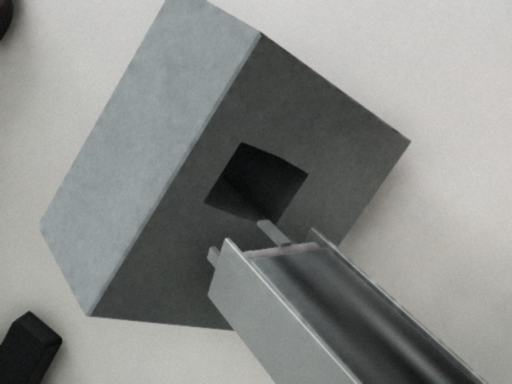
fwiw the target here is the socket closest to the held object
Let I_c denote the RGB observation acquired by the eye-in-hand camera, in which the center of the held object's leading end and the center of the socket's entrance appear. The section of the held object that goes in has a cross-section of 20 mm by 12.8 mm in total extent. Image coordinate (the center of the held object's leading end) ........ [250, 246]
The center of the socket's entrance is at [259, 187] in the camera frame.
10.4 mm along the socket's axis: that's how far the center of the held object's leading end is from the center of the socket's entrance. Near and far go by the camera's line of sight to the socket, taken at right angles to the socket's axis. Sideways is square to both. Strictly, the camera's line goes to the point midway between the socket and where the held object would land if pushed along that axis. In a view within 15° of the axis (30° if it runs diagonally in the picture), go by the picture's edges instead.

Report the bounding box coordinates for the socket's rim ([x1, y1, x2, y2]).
[201, 139, 310, 228]
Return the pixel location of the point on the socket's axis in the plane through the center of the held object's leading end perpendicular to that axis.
[290, 215]
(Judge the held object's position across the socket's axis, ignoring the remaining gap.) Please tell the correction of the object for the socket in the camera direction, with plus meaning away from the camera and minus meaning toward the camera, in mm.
+2.2 mm
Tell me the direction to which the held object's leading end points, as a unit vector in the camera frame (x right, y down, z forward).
[-0.55, -0.51, 0.66]
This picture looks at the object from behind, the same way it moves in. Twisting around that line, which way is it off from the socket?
Counterclockwise.
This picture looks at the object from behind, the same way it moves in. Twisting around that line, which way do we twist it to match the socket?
Clockwise.
